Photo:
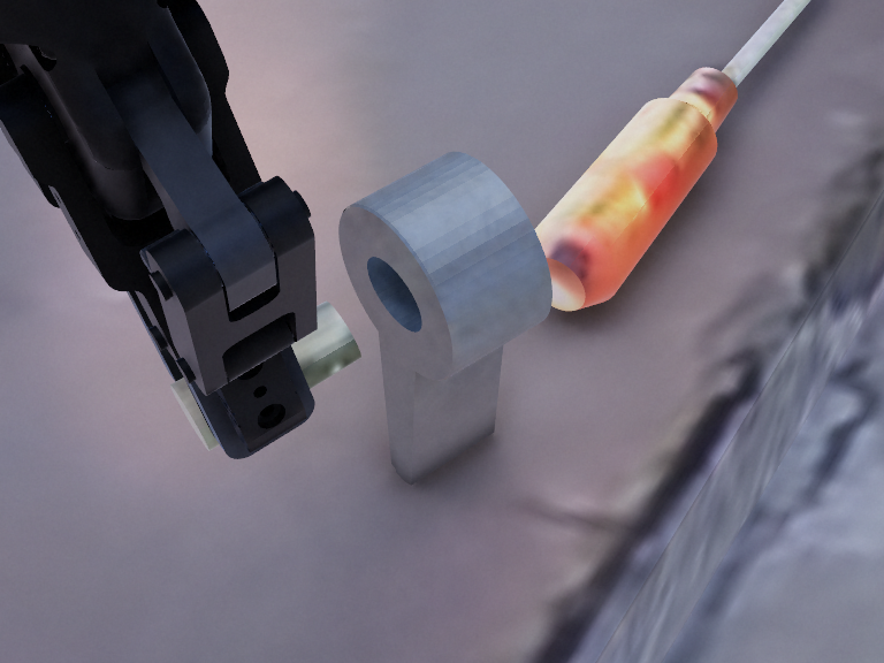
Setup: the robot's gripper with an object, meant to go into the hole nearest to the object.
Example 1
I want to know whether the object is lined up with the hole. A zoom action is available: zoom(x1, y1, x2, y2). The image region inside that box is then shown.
zoom(120, 140, 480, 500)
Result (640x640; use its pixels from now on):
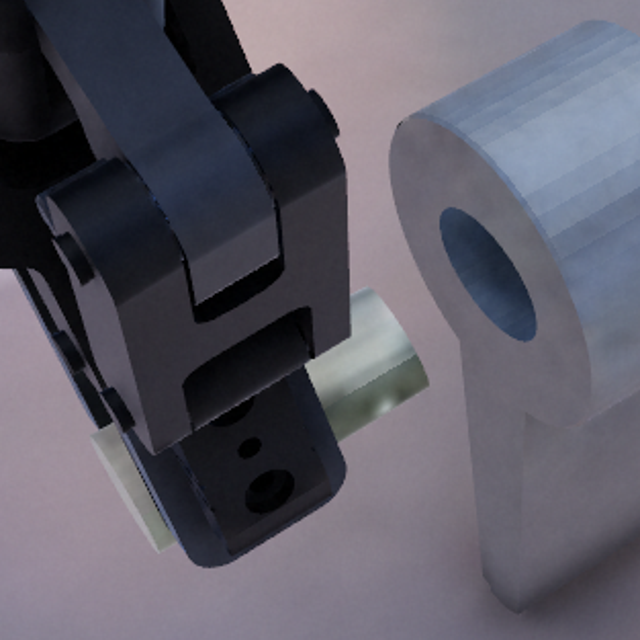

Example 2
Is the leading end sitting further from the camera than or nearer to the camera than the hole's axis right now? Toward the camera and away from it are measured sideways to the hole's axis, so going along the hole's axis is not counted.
further

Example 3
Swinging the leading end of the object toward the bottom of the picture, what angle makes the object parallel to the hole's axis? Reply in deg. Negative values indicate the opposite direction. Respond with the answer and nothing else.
0

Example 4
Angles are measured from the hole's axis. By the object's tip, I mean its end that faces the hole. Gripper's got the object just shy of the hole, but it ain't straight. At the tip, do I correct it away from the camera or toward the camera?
Away

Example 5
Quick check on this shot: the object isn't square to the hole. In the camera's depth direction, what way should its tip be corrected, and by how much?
Away from the camera, 10°

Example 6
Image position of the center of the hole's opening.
[487, 274]

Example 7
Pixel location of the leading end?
[397, 337]

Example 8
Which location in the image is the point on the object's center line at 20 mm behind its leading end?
[258, 416]

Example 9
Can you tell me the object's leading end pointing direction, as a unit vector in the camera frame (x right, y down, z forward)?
[0.85, -0.49, 0.21]

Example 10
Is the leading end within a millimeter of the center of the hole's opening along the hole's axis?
no

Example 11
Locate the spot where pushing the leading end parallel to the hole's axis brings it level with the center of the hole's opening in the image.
[488, 284]

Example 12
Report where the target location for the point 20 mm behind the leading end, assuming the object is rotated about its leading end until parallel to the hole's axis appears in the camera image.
[262, 413]

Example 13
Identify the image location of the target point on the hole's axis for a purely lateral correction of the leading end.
[395, 327]
